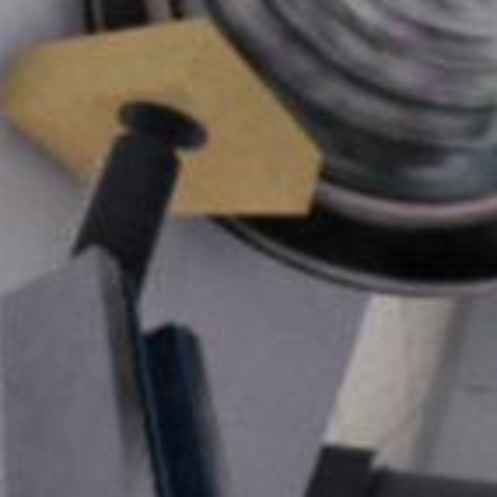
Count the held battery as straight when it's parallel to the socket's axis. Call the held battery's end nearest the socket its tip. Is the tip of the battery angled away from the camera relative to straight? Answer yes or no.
yes
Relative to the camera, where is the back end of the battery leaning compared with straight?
Toward the camera
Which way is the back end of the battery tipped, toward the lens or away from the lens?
Toward the lens
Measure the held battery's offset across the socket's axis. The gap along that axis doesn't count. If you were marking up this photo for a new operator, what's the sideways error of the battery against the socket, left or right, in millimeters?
Left, 1.5 mm
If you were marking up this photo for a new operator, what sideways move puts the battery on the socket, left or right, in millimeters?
Right, 1.5 mm
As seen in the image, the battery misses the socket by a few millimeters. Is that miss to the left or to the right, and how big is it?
To the left, 1.5 mm
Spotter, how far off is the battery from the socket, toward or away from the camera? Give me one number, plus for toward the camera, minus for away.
+7.6 mm
